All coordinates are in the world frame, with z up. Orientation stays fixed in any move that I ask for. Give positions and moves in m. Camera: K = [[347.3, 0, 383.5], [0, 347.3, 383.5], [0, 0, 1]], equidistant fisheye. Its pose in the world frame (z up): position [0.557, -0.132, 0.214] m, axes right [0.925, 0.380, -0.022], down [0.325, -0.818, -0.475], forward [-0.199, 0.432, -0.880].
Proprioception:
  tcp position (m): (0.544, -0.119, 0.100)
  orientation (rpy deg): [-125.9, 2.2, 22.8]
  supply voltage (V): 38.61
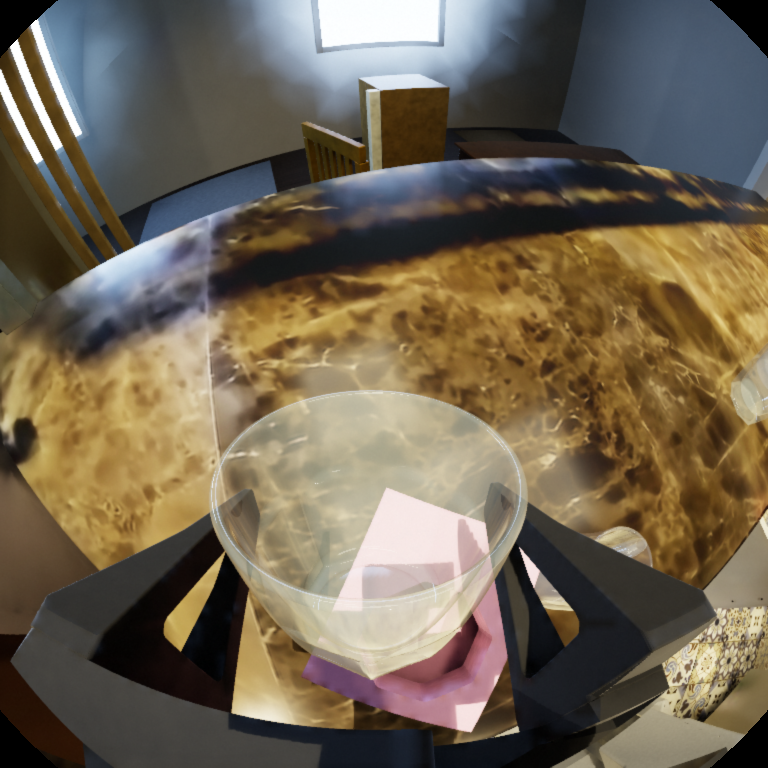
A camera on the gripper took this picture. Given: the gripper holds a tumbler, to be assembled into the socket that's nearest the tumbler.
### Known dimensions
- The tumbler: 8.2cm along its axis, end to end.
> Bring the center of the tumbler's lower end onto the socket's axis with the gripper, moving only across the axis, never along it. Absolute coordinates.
(0.579, -0.136, 0.100)
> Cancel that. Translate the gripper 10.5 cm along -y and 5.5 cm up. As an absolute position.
(0.544, -0.224, 0.155)
